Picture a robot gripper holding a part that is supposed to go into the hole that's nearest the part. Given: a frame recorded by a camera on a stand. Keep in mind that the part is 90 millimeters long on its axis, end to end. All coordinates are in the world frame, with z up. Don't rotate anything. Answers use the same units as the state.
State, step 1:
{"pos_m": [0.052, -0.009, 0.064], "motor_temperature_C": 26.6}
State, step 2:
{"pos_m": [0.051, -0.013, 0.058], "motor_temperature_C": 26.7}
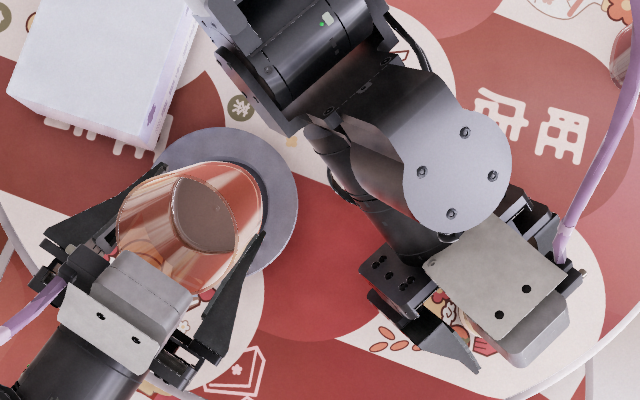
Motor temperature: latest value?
26.7 C
